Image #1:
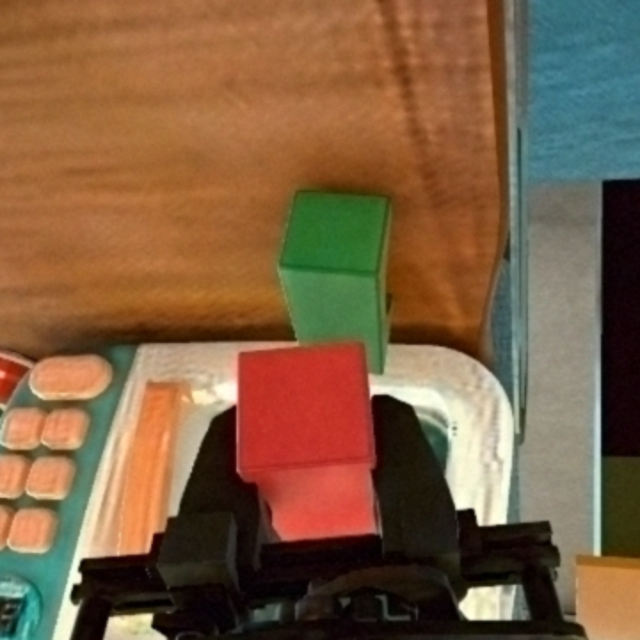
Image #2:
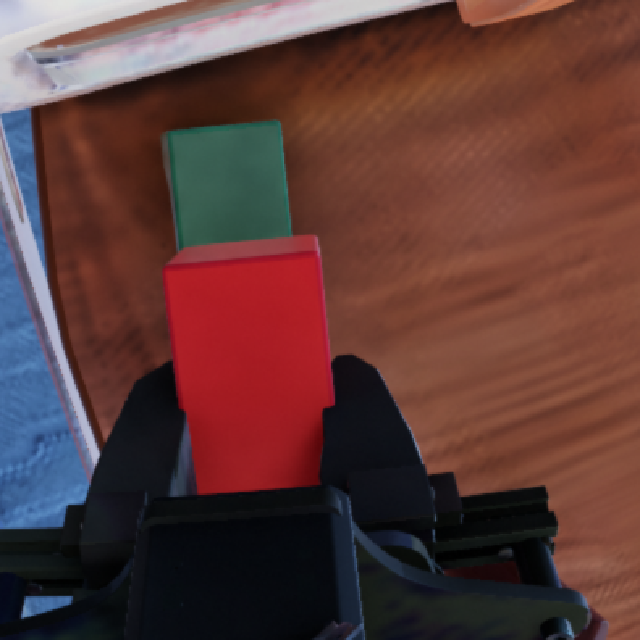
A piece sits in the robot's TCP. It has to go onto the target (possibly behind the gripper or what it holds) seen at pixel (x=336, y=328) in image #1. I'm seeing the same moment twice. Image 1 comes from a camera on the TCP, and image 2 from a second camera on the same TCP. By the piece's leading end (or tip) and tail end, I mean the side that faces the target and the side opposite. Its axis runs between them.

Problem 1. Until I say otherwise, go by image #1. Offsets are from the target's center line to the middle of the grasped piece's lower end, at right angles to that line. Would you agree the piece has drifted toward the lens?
Yes
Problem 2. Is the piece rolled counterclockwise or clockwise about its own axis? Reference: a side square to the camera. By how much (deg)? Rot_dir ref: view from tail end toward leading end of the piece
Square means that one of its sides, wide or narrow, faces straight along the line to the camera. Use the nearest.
counterclockwise, 5°
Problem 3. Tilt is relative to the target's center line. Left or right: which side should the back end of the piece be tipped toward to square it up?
Left
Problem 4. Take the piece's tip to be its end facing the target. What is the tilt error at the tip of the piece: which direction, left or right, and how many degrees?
Left, 12°
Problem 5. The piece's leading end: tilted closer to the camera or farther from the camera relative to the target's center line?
farther
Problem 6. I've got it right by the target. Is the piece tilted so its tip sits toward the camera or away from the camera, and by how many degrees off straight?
Tip away from the camera, 2°
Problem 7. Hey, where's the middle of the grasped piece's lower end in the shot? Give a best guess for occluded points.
(315, 401)
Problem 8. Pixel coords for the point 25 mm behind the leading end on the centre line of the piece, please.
(320, 489)
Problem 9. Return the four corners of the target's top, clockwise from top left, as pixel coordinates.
(275, 266), (379, 275), (384, 377), (303, 368)
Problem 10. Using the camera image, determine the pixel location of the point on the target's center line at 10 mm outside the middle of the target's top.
(331, 354)
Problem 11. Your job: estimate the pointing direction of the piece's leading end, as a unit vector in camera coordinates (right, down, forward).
[-0.07, -0.91, 0.40]
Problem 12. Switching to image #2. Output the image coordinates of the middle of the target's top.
(236, 242)
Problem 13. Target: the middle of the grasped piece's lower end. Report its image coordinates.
(263, 374)
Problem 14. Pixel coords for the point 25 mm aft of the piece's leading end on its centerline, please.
(258, 407)
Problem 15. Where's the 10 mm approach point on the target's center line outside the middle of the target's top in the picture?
(242, 246)
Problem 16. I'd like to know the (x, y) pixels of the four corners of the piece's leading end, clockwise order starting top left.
(180, 246), (317, 233), (342, 493), (213, 504)
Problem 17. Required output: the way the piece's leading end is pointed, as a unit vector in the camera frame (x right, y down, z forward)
[0.00, -0.11, 0.99]
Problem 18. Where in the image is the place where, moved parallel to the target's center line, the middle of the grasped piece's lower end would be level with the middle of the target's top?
(237, 339)
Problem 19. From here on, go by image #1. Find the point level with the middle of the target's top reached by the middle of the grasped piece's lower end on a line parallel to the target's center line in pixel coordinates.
(337, 282)
